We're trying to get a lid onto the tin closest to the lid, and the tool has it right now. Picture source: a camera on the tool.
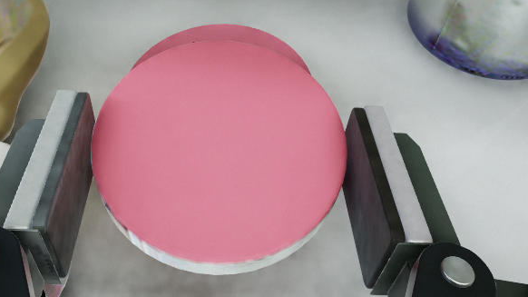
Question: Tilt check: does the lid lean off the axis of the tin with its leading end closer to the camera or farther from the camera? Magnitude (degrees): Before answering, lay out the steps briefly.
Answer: If it were straight, the lid would be seen about 31° from end-on
It's seen about 29° from end-on
Its tail end leans 31 - 29 = 2° closer to the camera, so its leading end points farther from the camera
So: 2° farther
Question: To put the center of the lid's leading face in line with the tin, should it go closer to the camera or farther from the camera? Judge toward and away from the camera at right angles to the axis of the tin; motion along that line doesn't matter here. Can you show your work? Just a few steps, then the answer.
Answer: Leading end at (219, 148), tin at (216, 92)
Gap along the axis ≈ 13.9 mm
Pushed straight on, it lands at (222, 172)
Its miss has a component of 80.0 px closer to the camera
Scale that way ≈ 2.67 px/mm
Offset = 80.0 / 2.67 = 30.0 mm
So: farther
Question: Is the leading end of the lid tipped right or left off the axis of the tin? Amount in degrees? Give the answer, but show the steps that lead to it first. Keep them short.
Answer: Leading end at (219, 148)
10 mm back along its center line: (219, 128)
If it were straight, that would be at (216, 128)
The difference has a component of 3.4 px right
At about 3.98 px/mm, that's 3.4 / 3.98 = 0.9 mm
Its tail end leans asin(0.9 / 10) = 5° that way, so its leading end points left
So: 5° left
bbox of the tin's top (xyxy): [119, 23, 315, 181]
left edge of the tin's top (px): (118, 105)
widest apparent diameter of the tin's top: 198 px
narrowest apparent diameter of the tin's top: 156 px
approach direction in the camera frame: [0.07, 0.60, 0.80]
